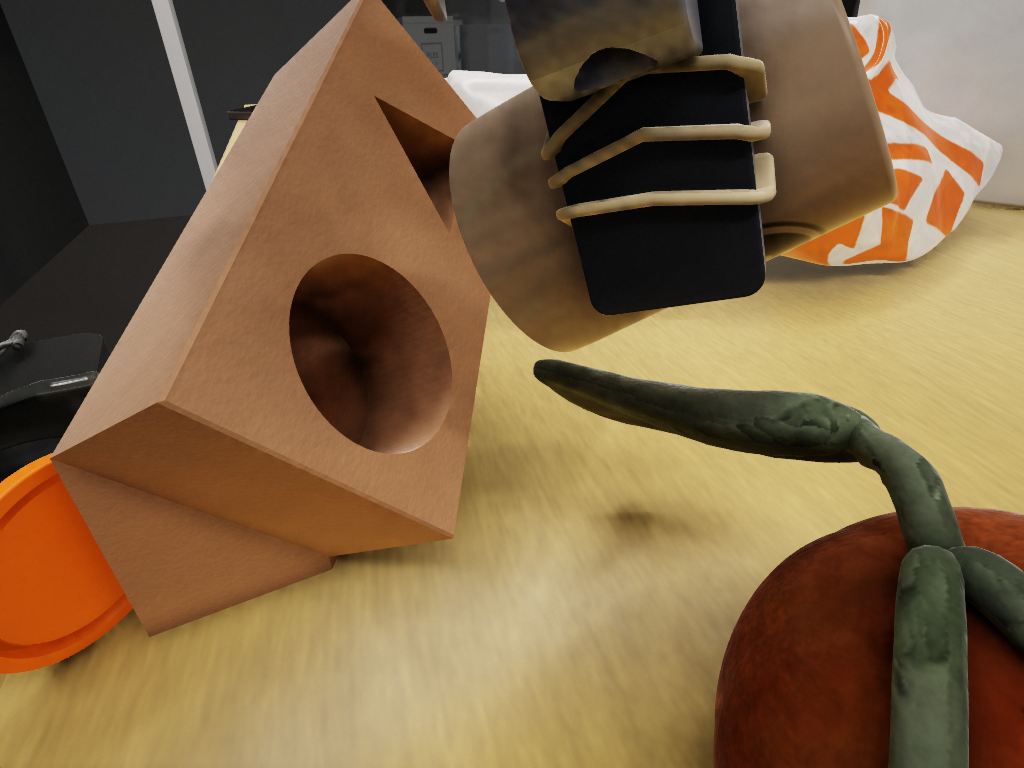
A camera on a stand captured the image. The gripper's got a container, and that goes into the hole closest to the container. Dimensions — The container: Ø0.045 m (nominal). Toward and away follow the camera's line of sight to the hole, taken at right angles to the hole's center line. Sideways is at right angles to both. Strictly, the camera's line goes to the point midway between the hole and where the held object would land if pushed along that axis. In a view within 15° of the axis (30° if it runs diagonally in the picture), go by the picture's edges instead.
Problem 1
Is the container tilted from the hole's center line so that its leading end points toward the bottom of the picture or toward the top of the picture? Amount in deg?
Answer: 1° down
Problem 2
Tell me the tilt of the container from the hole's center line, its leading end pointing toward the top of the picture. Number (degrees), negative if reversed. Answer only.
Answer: -1
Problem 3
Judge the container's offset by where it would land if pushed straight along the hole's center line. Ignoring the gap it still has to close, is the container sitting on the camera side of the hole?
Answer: No
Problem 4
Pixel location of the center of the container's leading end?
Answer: (532, 237)
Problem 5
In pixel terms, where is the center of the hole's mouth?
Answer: (382, 351)
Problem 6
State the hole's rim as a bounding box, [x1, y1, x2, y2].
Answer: [289, 253, 452, 453]
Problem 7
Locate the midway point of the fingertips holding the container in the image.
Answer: (699, 256)
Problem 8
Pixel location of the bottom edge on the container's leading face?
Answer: (581, 346)
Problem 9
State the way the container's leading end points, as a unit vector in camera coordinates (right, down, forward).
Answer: [-0.78, 0.27, 0.56]
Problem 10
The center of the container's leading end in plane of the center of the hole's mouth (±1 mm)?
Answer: No
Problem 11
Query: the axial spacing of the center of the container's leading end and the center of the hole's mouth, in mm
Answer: 42
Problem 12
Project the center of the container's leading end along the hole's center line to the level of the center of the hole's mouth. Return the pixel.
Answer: (381, 311)
